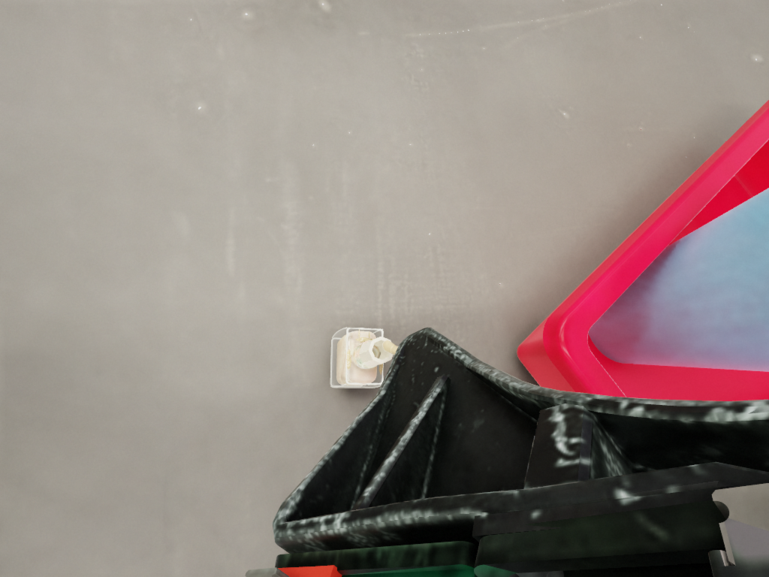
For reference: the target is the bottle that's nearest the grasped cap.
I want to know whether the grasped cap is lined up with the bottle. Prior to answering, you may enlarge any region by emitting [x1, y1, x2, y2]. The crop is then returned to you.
[330, 290, 430, 390]
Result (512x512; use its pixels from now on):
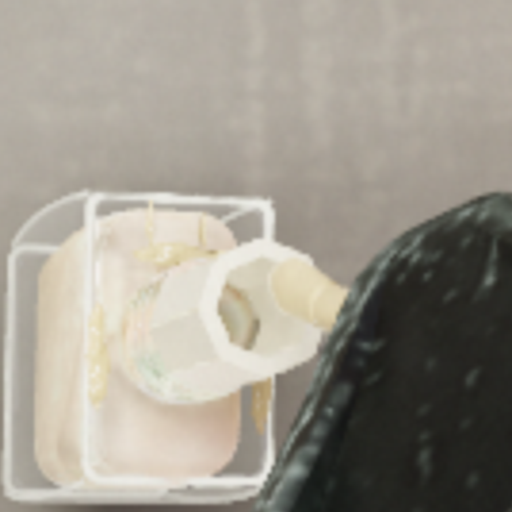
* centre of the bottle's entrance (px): (264, 307)
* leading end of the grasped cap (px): (278, 278)
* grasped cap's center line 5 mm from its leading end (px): (303, 292)
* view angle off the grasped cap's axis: 27 degrees
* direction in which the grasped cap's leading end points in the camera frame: [-0.41, -0.12, 0.91]
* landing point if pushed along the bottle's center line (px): (266, 283)

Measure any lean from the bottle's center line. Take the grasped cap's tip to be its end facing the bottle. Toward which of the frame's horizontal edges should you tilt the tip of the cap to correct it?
Toward the bottom edge

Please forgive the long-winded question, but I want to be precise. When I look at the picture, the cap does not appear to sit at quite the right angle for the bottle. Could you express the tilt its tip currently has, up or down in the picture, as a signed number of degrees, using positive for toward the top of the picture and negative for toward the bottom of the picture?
+21°
